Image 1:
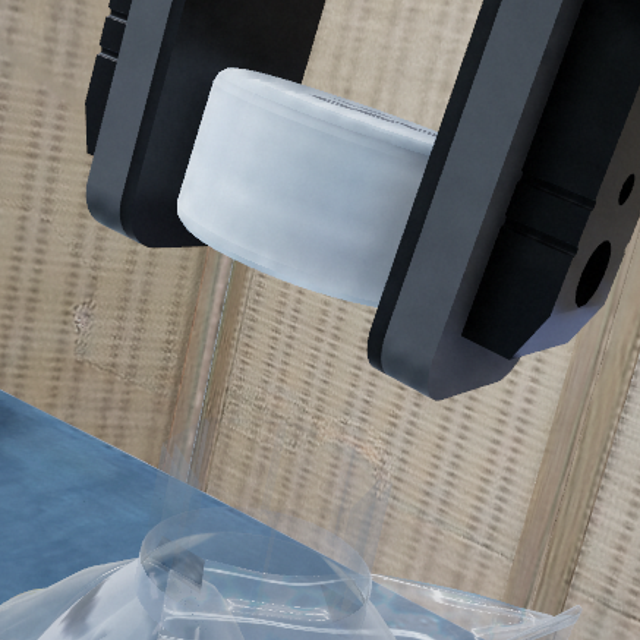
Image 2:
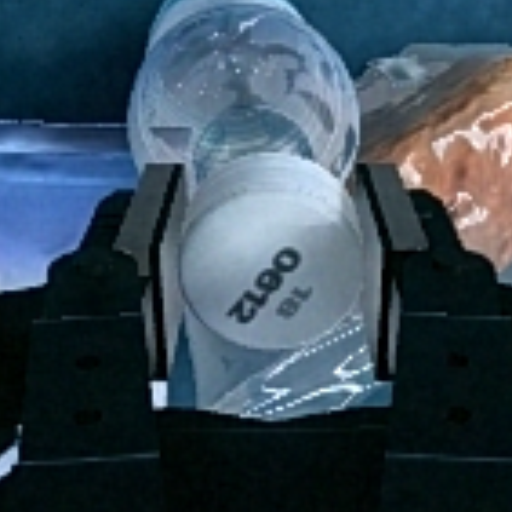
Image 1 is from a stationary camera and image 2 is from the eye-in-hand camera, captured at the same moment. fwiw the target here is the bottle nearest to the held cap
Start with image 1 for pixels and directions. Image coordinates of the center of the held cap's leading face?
[317, 260]
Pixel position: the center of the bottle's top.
[278, 462]
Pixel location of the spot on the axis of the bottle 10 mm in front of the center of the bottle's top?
[296, 377]
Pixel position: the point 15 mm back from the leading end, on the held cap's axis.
[363, 122]
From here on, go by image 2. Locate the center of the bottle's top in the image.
[259, 187]
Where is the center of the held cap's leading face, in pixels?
[270, 229]
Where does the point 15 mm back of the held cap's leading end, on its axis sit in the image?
[271, 272]
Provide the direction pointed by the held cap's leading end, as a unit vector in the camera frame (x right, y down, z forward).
[-0.03, -0.33, 0.94]
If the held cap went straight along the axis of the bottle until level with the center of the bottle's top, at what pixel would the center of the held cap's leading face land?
[259, 185]
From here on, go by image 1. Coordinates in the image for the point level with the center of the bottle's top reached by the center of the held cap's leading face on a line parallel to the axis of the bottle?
[276, 462]
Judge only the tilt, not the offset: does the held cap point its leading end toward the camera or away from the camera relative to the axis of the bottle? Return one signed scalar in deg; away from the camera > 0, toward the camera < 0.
-1
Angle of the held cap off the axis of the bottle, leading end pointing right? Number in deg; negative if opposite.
-7
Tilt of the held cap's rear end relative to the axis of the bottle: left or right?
Right
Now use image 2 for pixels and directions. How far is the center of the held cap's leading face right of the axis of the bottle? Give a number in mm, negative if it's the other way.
0.2
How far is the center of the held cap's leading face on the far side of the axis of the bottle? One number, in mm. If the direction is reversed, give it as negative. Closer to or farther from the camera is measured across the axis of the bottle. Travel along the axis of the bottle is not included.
-0.2
